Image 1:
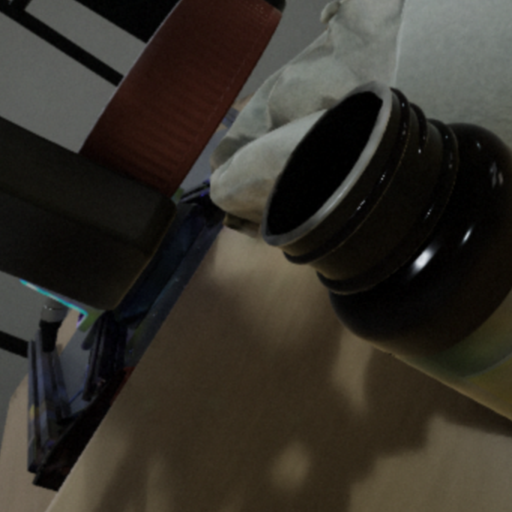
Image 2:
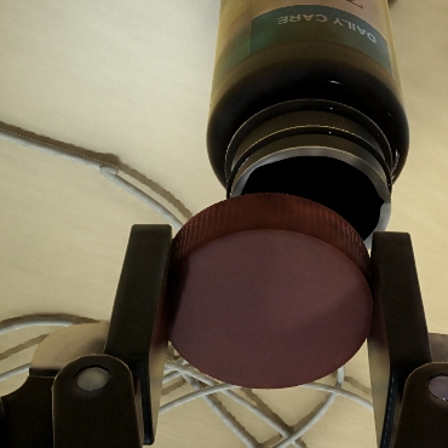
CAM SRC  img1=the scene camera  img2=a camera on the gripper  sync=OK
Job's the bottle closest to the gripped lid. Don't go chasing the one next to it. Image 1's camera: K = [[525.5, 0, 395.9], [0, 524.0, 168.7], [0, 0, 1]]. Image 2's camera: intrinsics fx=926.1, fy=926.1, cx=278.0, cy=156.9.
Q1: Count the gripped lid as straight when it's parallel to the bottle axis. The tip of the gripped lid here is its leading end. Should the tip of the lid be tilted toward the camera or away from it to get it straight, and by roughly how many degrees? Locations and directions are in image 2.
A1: Toward the camera, 6°
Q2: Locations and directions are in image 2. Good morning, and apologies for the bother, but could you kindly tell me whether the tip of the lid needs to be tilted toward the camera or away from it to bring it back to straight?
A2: Toward
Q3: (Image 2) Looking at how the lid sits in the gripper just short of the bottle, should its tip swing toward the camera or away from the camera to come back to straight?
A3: Its tip should swing 6° toward the camera.
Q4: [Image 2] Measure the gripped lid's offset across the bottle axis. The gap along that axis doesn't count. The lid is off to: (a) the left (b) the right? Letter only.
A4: a
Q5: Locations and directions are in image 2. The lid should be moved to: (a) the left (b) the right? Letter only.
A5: b
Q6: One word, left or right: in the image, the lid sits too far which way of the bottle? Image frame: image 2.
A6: left
